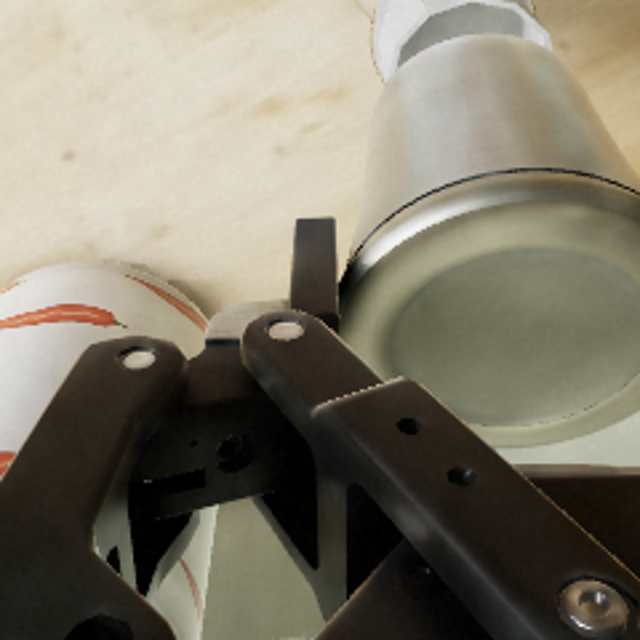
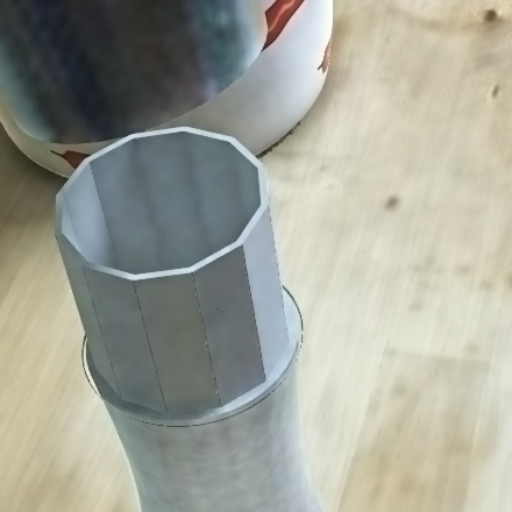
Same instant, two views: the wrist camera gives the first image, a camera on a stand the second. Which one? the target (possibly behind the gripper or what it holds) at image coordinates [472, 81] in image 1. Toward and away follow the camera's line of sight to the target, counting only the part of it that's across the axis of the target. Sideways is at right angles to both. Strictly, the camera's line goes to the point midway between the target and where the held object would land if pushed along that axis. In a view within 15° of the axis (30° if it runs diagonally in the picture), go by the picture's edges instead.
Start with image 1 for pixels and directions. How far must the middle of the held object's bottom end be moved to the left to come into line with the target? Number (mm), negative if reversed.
-3.1
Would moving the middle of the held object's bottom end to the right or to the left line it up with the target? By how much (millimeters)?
right, 3.1 mm
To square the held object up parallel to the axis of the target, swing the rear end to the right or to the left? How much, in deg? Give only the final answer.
right, 6 degrees
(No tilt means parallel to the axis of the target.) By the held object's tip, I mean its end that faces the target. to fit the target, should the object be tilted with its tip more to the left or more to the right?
left
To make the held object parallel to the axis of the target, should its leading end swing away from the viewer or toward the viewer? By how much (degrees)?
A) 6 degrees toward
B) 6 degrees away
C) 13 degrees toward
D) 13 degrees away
D
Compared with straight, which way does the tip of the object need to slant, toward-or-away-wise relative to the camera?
Away from the camera
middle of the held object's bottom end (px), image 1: (477, 128)
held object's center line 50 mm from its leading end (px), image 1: (509, 290)
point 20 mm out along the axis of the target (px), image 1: (484, 108)
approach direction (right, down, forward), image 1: [0.01, -0.44, 0.90]
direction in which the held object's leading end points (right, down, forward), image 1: [0.01, -0.65, 0.76]
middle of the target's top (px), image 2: (159, 200)
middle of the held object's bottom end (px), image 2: (138, 68)
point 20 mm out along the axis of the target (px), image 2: (141, 118)
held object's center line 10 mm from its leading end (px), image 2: (119, 17)
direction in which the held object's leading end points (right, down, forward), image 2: [0.33, 0.72, 0.61]
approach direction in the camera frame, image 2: [0.17, 0.61, 0.78]
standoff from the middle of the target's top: 28.9 mm
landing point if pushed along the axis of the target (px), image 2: (165, 189)
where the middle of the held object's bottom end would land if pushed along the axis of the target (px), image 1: (460, 86)
